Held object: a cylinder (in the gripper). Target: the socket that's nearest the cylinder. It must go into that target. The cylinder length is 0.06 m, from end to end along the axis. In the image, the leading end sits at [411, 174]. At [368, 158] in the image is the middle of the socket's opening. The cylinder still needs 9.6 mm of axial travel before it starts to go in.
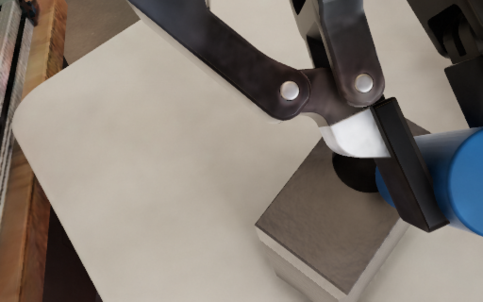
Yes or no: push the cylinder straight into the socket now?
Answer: No. Swing the cylinder's rear end 5 degrees to the left and 20 degrees toward the top of the picture, pivoting on its leading end. Move the cylinder 13.7 mm to the left and 11.0 mm toward the top of the picture. Then slide it straight in.

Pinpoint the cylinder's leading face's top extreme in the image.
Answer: [411, 136]

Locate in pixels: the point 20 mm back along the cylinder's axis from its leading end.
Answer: [434, 176]

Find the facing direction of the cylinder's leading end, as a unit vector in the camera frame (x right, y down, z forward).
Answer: [0.01, 0.02, 1.00]

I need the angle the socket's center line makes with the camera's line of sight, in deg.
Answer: 23

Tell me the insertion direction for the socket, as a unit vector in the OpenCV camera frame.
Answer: [0.11, 0.37, 0.92]

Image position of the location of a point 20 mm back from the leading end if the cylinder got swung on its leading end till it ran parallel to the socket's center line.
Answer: [426, 156]

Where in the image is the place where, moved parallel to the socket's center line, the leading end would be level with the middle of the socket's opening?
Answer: [405, 182]

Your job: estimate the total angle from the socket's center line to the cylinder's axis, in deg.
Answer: 21
